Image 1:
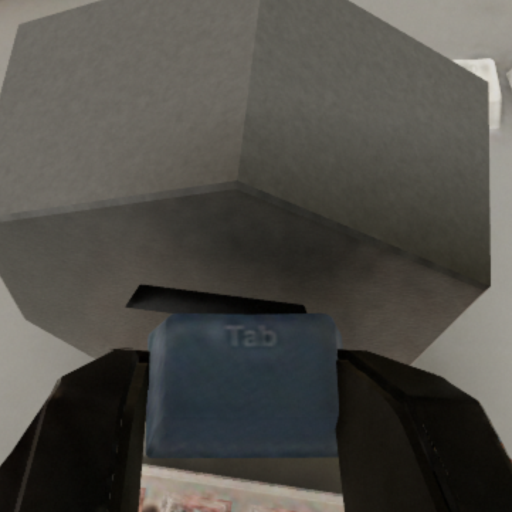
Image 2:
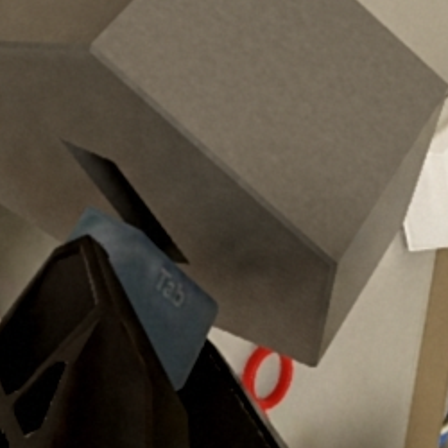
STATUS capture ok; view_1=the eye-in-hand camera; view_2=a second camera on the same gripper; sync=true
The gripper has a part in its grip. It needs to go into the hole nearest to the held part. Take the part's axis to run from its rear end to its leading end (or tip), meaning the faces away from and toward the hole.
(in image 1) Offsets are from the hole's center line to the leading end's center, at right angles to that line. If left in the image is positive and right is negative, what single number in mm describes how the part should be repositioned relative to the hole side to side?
+4.1 mm
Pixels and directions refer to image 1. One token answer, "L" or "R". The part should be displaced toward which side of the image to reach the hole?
L
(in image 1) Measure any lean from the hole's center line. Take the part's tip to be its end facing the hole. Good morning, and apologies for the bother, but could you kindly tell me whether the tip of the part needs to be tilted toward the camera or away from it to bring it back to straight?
Toward
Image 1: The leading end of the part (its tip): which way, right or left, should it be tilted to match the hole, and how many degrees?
Right, 8°
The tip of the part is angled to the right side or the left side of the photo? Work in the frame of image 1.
It is angled to the left side.
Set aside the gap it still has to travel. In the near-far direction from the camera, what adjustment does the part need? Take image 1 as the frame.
Move it farther from the camera.
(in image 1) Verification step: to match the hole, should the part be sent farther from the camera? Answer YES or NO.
YES
